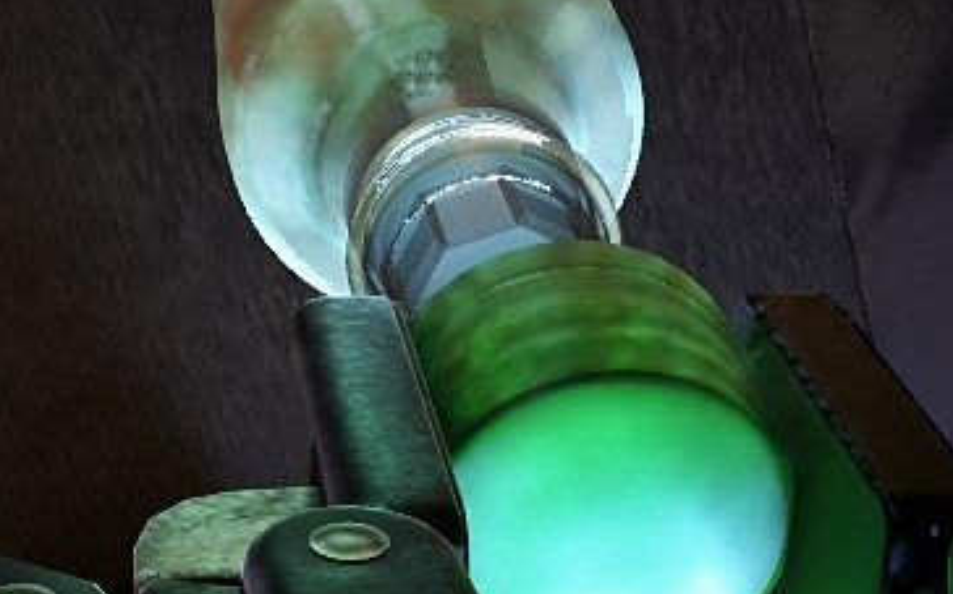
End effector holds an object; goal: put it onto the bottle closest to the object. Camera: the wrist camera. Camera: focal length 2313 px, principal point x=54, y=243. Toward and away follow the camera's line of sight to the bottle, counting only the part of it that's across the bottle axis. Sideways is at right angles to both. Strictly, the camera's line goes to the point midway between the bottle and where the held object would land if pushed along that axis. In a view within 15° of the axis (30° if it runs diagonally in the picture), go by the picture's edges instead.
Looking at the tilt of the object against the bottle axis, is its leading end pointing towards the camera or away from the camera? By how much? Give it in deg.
10 deg towards
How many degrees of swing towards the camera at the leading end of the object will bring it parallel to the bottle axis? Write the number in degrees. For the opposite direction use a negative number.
-10
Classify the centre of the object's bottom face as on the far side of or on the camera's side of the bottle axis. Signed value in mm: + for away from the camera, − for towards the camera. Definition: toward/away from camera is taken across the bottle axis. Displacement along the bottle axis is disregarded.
-6.8
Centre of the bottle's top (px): x=510, y=323
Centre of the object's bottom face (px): x=558, y=392
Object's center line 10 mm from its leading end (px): x=583, y=470
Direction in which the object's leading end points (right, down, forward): [0.02, -0.48, 0.88]
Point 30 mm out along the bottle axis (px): x=564, y=464
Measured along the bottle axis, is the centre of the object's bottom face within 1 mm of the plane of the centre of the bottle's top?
No
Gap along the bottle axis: 32.7 mm
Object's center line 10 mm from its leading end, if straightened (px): x=581, y=448
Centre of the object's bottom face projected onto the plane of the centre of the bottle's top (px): x=499, y=248
